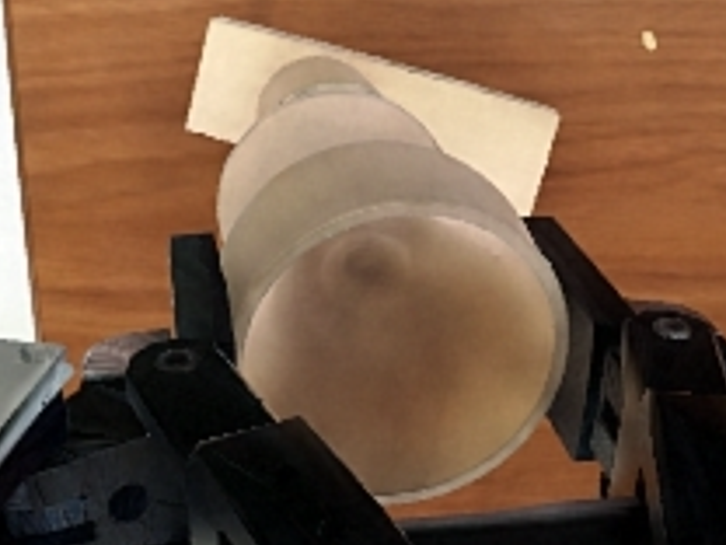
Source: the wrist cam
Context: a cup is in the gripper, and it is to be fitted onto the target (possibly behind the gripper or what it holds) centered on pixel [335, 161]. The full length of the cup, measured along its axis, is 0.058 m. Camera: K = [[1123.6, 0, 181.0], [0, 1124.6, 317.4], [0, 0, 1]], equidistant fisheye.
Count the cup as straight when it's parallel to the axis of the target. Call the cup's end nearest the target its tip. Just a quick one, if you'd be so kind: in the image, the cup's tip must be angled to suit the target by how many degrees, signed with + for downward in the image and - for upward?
+11°

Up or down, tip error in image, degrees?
Up 11°

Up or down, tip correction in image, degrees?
Down 11°

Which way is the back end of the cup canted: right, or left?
It's canted right.

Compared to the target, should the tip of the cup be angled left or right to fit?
Right.

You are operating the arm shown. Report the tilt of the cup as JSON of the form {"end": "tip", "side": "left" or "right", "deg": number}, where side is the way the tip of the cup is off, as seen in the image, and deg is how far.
{"end": "tip", "side": "left", "deg": 16}

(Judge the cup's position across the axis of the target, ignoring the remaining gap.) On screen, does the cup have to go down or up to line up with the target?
Up

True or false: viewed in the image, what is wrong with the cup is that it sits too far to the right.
True
